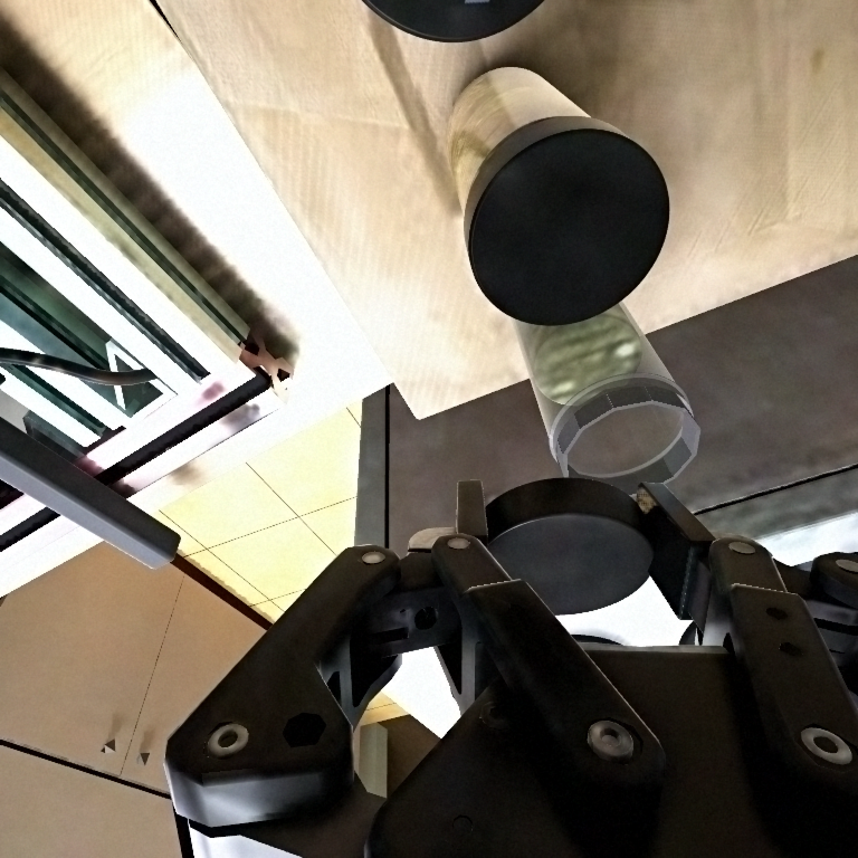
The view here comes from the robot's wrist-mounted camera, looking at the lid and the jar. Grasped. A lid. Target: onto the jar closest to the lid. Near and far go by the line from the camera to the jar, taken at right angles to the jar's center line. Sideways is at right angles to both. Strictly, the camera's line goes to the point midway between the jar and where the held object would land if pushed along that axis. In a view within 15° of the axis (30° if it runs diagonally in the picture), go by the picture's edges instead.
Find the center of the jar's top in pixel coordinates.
(630, 454)
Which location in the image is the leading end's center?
(556, 534)
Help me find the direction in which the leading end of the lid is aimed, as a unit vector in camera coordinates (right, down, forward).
[0.04, -0.67, 0.74]
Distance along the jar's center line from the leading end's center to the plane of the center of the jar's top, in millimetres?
23.4 mm
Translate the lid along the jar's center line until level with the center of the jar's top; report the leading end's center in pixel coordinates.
(540, 477)
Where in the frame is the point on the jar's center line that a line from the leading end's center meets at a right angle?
(656, 510)
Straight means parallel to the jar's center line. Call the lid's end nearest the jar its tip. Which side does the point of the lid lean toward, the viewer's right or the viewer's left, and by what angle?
The viewer's right, 5°
